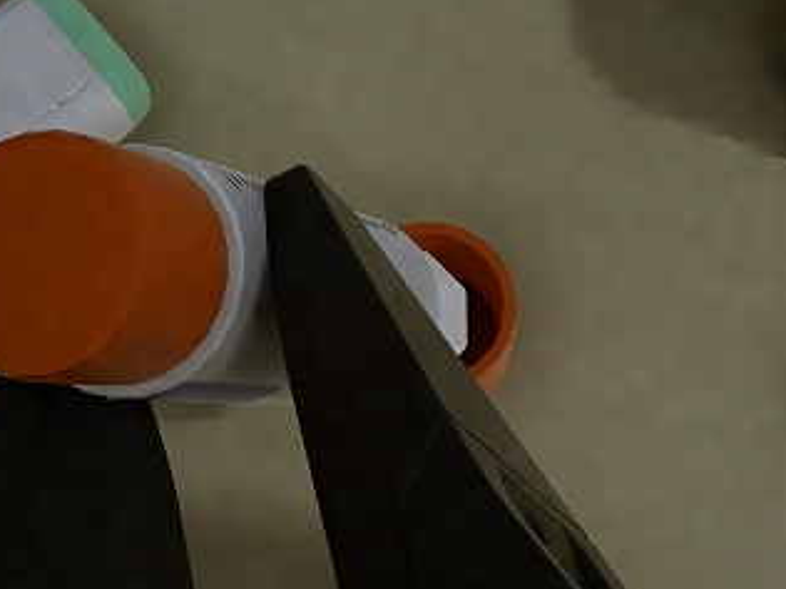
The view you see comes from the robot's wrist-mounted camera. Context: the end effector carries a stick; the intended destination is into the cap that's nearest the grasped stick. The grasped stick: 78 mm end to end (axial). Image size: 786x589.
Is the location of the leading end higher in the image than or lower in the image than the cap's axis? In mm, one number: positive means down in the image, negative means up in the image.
3

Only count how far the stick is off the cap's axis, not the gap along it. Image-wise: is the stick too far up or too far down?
Too far down

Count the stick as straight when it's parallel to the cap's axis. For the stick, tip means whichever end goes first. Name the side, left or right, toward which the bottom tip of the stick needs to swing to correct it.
left

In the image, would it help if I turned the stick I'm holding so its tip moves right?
No

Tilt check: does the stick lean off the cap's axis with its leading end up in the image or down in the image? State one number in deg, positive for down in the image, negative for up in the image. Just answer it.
-10.1

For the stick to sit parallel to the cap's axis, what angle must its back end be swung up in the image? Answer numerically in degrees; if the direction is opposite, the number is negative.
10.1
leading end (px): [402, 320]
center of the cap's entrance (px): [428, 306]
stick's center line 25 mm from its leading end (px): [318, 305]
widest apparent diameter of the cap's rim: 153 px
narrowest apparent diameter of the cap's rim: 146 px
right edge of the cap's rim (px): [504, 307]
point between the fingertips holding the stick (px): [184, 259]
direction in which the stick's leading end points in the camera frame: [0.25, 0.10, 0.96]

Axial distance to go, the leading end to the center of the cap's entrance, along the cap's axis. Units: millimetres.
Can't tell exactly from nearly end-on: probably 0 to 21 mm. A side view would help.
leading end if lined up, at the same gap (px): [427, 293]
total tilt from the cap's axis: 21.1°
